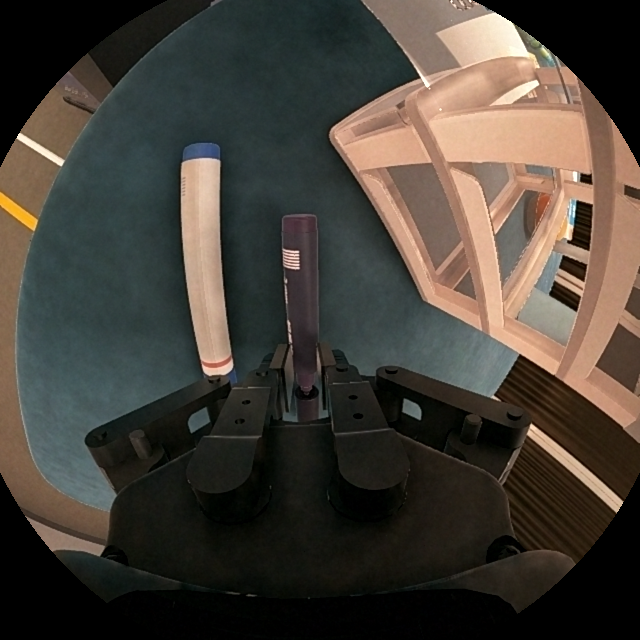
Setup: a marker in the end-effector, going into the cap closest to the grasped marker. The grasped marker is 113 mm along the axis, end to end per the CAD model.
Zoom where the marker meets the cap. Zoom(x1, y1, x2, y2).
zoom(250, 330, 350, 430)
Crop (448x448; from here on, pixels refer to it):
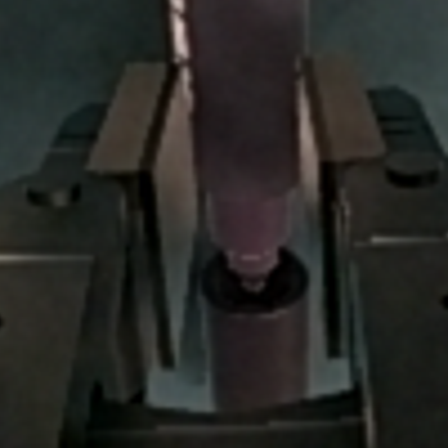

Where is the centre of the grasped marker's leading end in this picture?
(254, 288)

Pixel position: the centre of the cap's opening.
(254, 277)

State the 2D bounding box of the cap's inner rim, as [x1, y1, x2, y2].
[214, 251, 294, 305]

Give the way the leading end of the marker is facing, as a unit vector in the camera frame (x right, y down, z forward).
[0.00, 0.86, 0.51]

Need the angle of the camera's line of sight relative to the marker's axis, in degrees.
42°

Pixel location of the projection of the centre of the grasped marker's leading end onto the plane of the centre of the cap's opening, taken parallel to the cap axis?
(255, 301)

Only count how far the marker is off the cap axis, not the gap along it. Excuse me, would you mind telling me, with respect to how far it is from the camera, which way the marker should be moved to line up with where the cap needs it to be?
Farther from the camera

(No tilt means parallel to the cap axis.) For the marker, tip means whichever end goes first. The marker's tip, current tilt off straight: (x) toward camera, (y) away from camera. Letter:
y

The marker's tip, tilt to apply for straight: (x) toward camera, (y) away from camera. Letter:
x
